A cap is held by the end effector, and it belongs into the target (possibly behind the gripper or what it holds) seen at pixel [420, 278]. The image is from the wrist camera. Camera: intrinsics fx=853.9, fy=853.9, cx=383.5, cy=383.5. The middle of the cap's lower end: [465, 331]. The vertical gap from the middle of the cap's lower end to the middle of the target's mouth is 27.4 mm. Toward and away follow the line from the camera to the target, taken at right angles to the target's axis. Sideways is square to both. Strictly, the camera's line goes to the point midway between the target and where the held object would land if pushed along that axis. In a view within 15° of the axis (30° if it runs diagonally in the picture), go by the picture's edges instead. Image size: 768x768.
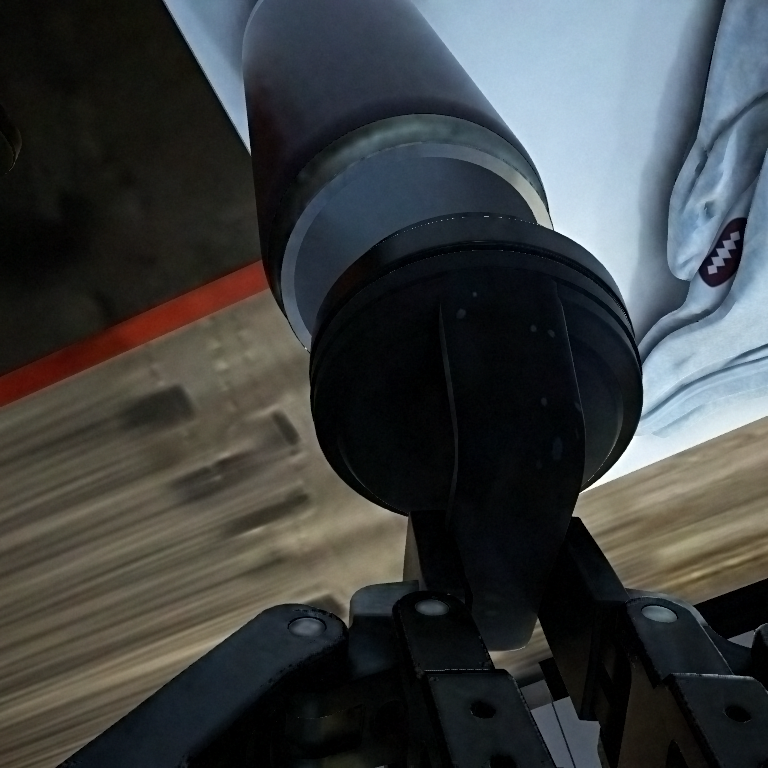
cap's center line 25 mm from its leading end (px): [474, 399]
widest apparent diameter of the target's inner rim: 255 px
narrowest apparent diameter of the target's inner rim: 216 px
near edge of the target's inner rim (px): [374, 168]
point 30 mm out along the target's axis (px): [444, 337]
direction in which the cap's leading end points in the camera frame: [-0.01, -0.67, 0.74]
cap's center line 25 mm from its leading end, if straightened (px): [491, 391]
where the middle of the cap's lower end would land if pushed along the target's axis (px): [442, 277]
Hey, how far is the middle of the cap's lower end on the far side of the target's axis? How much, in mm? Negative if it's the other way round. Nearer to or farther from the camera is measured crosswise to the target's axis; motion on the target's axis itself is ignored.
+2.7
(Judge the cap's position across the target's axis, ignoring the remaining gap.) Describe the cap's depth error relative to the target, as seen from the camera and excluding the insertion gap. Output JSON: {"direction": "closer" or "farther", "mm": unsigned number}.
{"direction": "farther", "mm": 2.7}
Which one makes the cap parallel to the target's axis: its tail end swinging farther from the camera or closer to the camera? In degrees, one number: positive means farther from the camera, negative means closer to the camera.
-2
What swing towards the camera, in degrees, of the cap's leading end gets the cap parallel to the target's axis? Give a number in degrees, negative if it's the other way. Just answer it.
-2
